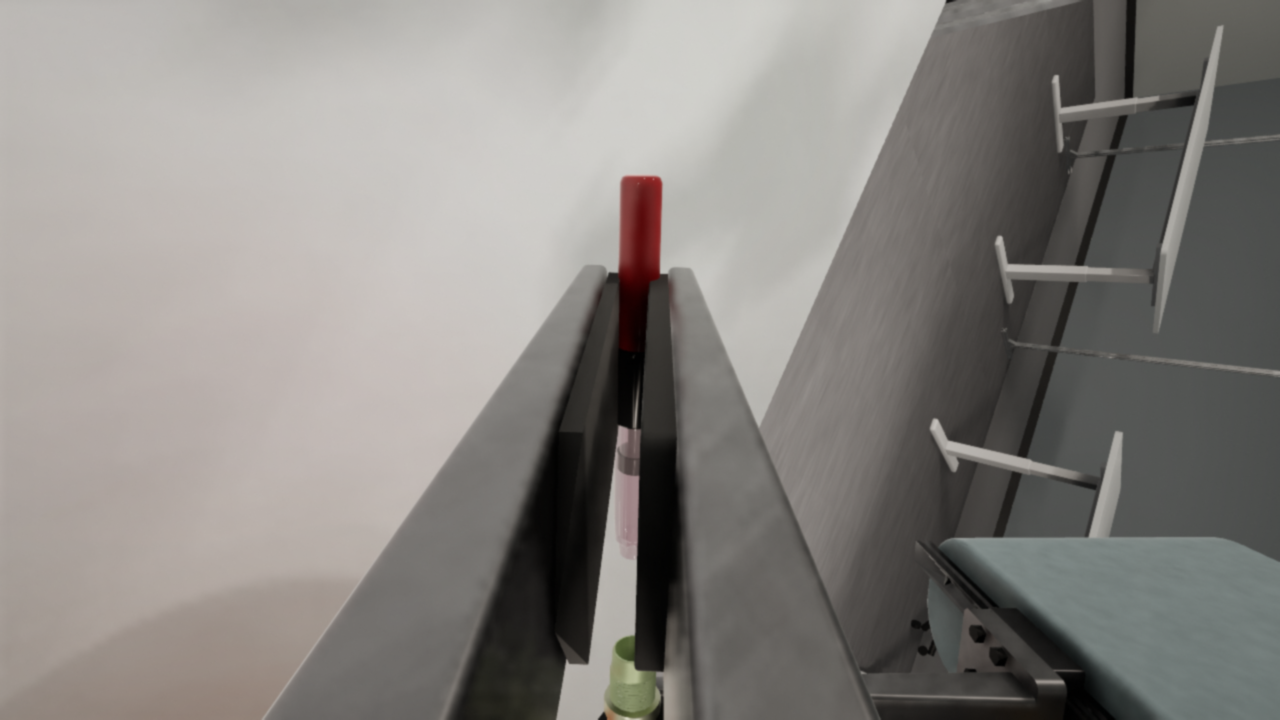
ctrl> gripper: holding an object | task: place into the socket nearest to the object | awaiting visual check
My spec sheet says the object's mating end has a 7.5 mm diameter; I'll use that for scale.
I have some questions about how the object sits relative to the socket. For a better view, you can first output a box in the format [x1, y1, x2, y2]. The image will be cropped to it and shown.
[440, 320, 840, 720]
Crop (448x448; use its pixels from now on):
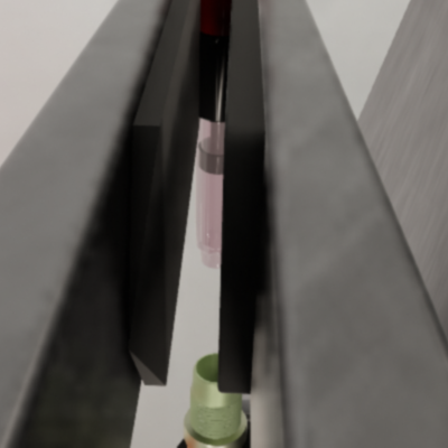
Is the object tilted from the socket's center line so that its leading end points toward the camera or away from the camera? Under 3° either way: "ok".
away
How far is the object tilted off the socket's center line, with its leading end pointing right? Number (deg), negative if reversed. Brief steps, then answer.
Leading end at (215, 257)
30 mm back along its center line: (219, 108)
If it were straight, that would be at (220, 93)
The difference has a component of 0.7 px left
At about 6.06 px/mm, that's 0.7 / 6.06 = 0.1 mm
Its tail end leans asin(0.1 / 30) = 0° that way
Answer: 0
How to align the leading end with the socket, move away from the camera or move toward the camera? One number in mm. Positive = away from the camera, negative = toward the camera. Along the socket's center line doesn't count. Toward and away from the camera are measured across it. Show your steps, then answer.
Leading end at (215, 257), socket at (216, 367)
Gap along the axis ≈ 17.3 mm
Pushed straight in, it lands at (213, 345)
Its miss has a component of 22.3 px away from the camera
Scale that way ≈ 3.72 px/mm
Offset = 22.3 / 3.72 = 6.0 mm
Answer: -6.0
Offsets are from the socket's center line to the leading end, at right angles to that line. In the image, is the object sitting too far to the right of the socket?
No
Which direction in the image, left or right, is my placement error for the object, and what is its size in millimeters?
Left, 0.7 mm
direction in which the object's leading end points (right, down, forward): [-0.02, 0.93, 0.38]
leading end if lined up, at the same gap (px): (219, 275)
